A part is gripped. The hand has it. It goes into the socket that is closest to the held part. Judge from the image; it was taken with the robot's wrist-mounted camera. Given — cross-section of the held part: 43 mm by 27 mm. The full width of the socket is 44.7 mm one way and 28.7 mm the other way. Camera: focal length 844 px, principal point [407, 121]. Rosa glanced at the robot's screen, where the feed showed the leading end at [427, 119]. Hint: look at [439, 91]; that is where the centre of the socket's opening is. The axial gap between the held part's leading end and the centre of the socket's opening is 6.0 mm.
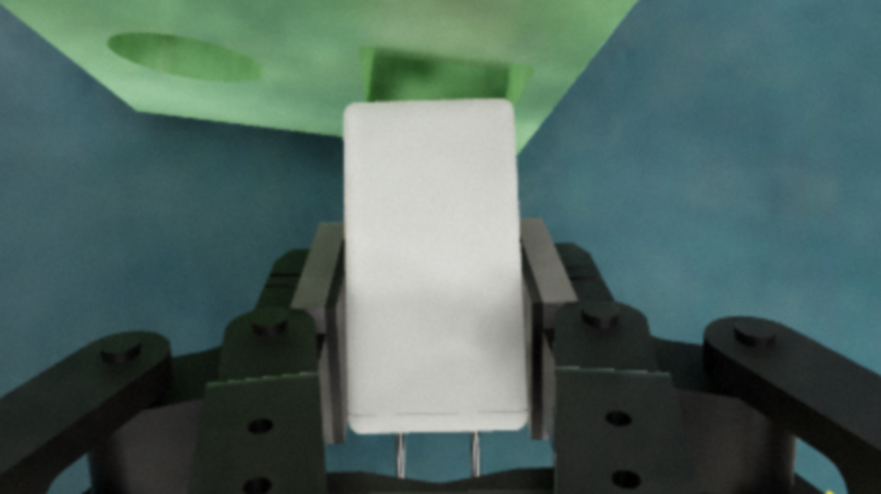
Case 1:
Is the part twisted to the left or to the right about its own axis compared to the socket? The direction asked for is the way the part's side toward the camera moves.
Left
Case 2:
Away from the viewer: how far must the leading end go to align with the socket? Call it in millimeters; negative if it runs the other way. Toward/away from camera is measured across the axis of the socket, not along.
2
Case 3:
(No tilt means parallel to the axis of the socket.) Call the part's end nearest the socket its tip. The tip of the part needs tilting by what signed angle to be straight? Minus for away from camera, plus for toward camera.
-4°
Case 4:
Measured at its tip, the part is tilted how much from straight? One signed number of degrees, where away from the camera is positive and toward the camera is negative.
-4°
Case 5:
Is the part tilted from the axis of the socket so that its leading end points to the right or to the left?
Left
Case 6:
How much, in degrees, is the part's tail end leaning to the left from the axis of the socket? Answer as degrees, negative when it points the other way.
-9
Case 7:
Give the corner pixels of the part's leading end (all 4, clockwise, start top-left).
[342, 100], [514, 95], [492, 133], [362, 136]
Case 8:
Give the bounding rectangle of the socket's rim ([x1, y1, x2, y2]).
[357, 43, 537, 126]
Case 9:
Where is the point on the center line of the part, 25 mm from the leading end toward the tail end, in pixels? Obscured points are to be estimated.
[431, 258]
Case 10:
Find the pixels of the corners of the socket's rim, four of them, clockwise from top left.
[357, 43], [537, 66], [502, 126], [366, 109]
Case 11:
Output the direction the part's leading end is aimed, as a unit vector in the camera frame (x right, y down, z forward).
[-0.03, -0.99, 0.15]
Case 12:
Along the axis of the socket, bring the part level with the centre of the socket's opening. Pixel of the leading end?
[431, 87]
